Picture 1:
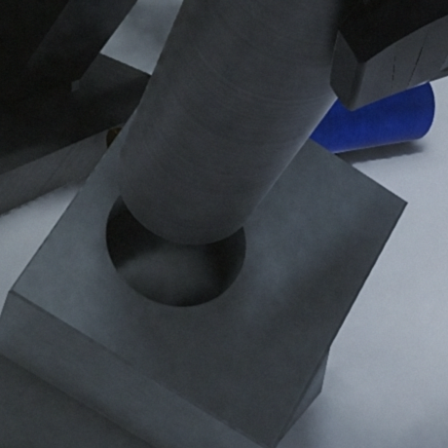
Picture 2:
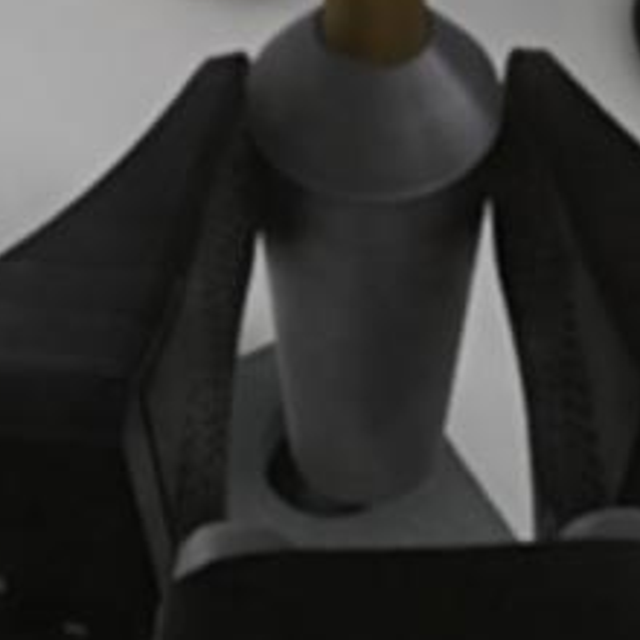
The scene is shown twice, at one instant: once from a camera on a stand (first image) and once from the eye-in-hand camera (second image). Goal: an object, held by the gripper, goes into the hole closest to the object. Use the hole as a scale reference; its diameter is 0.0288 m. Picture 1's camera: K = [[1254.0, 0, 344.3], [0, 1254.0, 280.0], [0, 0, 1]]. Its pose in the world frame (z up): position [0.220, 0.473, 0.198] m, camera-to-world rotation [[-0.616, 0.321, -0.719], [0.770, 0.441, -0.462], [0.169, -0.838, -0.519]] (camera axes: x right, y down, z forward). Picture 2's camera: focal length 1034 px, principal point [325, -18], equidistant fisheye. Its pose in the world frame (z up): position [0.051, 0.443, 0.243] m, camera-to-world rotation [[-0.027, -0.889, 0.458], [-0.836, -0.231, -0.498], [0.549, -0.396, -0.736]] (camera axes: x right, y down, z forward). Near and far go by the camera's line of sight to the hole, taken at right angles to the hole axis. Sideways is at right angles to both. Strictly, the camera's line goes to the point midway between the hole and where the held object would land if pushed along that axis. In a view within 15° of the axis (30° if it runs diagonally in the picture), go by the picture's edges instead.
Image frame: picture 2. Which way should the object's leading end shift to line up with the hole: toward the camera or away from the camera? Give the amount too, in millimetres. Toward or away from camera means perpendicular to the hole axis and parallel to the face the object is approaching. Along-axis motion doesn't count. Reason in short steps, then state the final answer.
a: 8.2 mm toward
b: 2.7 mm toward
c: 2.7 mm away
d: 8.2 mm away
Picture 2: leading end at [366, 437], hole at [331, 450]
Picture 1: leading end at [187, 179], hole at [177, 238]
Let g be the gap along the axis, d the offset away from picture 2's camera, and s the offset to the right in picture 2
s ≈ 6.6 mm
In picture 2 it looks 2.0 mm out along the axis: 0.35 g + 0.94 d - 0.04 s = 2.0
In picture 1 it looks 10.7 mm out along the axis: 0.41 g - 0.8 d + 0.43 s = 10.7
Solving: g = 13.8 mm, d = -2.7 mm
Answer: c

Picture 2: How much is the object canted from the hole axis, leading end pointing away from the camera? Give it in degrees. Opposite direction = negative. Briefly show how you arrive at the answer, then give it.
Leading end at [366, 437]
50 mm back along its center line: [369, 311]
If it were straight, that would be at [369, 314]
The difference has a component of 3.3 px away from the camera
At about 6.04 px/mm, that's 3.3 / 6.04 = 0.5 mm
Its tail end leans asin(0.5 / 50) = 1° that way, so its leading end points toward the camera
Answer: -1
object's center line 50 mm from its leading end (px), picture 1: [256, 58]
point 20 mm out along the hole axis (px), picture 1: [200, 202]
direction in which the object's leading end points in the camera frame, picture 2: [0.02, 0.73, 0.68]
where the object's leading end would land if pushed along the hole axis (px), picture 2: [365, 462]
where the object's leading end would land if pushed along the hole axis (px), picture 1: [171, 205]

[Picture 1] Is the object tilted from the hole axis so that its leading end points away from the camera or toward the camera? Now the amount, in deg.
away, 1°

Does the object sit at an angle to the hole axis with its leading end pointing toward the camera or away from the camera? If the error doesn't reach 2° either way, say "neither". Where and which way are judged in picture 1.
neither

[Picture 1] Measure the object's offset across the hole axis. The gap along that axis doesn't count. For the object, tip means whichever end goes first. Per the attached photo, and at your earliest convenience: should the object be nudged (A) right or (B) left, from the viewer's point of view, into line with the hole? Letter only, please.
A
